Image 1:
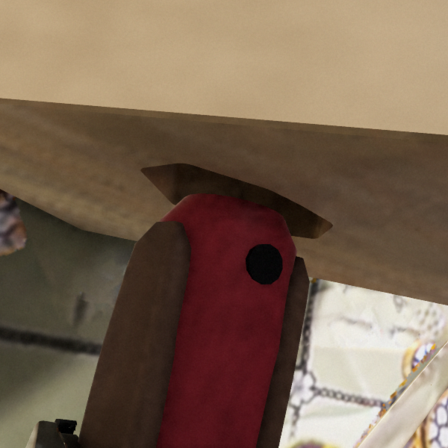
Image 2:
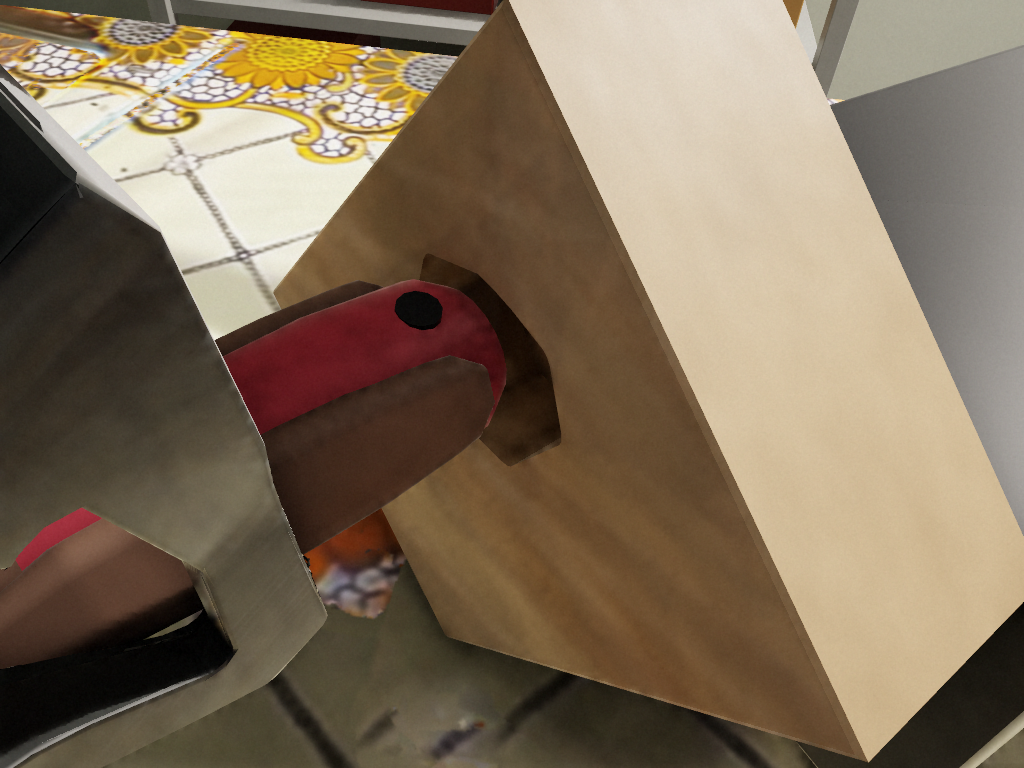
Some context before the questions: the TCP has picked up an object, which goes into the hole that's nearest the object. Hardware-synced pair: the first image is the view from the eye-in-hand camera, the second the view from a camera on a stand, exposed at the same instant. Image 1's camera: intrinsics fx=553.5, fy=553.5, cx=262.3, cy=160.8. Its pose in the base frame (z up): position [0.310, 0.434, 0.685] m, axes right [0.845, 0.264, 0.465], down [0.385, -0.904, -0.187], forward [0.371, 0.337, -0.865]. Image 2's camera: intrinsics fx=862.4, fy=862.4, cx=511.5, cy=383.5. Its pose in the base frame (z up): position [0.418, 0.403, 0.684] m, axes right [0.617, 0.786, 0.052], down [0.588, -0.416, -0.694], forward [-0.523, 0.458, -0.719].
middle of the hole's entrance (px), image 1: (234, 205)
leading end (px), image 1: (235, 205)
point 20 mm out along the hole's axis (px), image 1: (201, 314)
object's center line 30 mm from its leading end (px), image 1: (194, 388)
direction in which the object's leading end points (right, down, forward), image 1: [0.20, -0.92, 0.33]
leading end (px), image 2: (470, 341)
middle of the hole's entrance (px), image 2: (482, 363)
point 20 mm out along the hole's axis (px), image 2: (366, 422)
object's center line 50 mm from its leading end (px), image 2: (140, 517)
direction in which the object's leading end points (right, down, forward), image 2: [0.74, -0.43, 0.51]
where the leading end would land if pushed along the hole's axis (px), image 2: (477, 338)
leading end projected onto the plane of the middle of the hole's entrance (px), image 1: (237, 199)

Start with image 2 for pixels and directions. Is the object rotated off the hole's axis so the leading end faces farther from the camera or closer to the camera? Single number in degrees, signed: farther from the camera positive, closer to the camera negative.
3

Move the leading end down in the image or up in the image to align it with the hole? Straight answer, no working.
down

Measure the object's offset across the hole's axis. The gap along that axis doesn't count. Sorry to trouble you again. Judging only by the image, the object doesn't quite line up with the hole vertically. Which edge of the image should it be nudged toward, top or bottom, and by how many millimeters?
Bottom, 3.7 mm

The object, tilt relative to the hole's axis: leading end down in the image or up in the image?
up

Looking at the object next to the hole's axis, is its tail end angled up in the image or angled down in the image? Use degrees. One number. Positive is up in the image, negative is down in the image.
-2

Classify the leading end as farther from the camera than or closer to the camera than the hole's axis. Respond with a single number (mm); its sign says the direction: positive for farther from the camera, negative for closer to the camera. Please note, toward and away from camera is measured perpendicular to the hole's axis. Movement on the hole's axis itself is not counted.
-2.3

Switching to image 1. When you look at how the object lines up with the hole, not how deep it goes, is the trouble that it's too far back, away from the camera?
No

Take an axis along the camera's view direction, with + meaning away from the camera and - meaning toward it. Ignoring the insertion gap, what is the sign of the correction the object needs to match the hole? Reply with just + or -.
+

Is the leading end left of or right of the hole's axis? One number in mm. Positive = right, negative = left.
0.2

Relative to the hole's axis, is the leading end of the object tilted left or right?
left

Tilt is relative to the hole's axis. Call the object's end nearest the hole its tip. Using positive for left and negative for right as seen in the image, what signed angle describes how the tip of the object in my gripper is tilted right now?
4°
